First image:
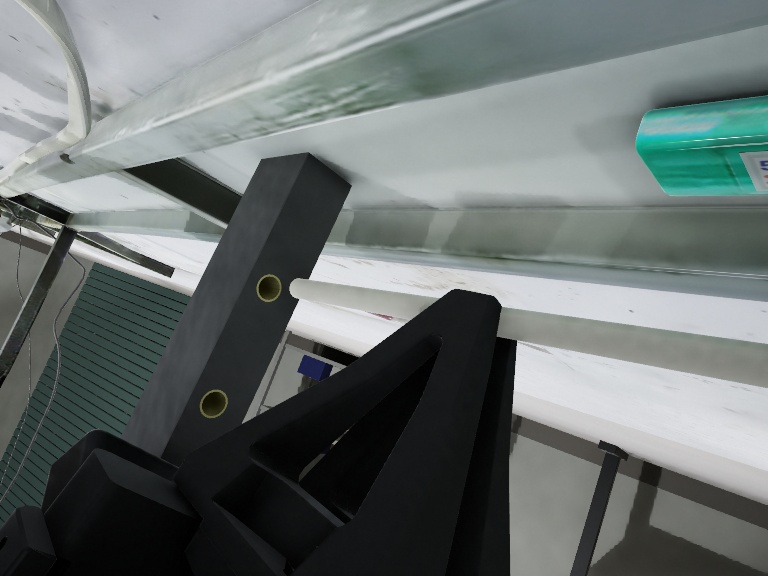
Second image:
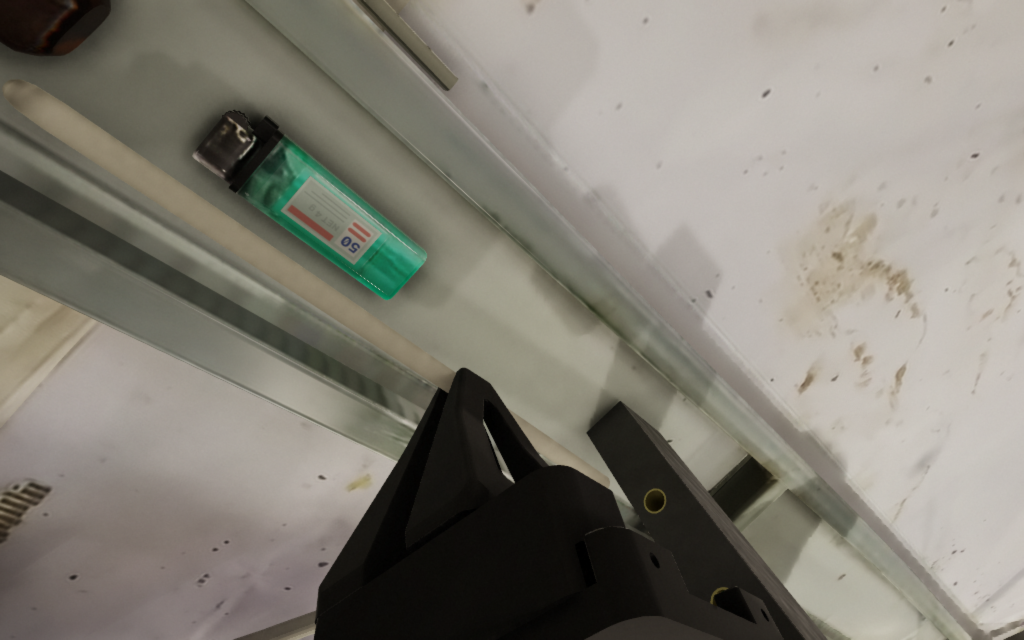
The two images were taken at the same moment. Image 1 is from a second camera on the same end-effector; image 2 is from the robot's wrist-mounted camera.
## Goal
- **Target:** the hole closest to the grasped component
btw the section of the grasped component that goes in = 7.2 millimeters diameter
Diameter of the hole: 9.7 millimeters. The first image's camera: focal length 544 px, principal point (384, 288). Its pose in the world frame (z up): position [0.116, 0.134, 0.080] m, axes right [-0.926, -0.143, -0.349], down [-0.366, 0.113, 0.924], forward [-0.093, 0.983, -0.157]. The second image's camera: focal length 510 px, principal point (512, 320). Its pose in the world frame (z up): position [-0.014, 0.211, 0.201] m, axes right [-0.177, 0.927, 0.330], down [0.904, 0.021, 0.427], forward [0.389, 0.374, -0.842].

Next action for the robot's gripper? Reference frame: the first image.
Shift the grasped component 2.4 mm toward the bottom of the picture and 6.6 mm away from the viewer. Then push it straight in.
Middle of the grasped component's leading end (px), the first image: (297, 288)
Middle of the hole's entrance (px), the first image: (269, 288)
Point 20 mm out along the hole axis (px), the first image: (294, 294)
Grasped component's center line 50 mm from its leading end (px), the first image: (390, 303)
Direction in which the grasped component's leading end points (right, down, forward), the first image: [-0.66, -0.09, 0.75]
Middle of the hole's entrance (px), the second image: (654, 500)
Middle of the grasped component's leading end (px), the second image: (603, 484)
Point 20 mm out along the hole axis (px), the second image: (631, 485)
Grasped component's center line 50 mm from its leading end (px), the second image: (527, 433)
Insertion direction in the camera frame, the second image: [0.66, 0.53, 0.53]
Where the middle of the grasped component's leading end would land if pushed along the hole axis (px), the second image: (642, 509)
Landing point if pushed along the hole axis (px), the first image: (256, 279)
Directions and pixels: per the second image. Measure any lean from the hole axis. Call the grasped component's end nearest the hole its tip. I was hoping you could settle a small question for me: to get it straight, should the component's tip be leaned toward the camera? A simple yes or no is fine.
No
